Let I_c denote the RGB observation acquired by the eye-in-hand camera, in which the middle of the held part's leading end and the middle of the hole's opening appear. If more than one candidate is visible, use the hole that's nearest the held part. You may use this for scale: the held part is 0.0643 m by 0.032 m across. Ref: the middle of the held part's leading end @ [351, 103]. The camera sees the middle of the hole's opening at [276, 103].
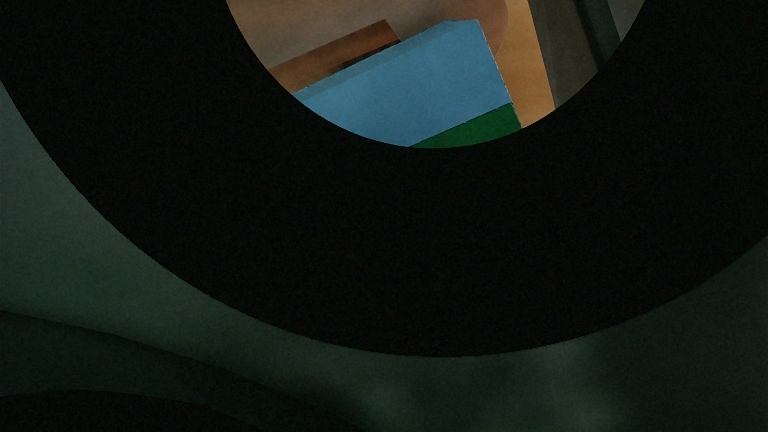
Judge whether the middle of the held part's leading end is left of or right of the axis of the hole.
Right
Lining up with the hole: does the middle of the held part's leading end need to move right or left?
Left
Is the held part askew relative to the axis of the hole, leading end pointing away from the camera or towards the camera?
Away
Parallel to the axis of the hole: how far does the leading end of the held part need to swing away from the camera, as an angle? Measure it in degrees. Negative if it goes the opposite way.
-10
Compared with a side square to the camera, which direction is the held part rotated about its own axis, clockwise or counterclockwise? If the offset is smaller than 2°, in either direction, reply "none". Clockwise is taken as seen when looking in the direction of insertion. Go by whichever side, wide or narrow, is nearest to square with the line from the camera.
Counterclockwise
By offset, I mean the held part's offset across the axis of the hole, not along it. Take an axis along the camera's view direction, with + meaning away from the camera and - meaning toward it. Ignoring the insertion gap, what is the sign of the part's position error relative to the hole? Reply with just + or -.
-
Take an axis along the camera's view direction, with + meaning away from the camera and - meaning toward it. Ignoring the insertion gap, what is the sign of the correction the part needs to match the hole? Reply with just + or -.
+
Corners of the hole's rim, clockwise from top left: [111, 136], [384, 18], [424, 74], [196, 166]
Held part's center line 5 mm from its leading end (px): [357, 122]
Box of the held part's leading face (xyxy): [204, 10, 488, 175]
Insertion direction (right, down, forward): [-0.28, -0.94, 0.21]
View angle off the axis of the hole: 66°
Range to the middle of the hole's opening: 15.8 cm
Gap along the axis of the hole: 6.8 mm
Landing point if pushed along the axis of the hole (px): [343, 76]
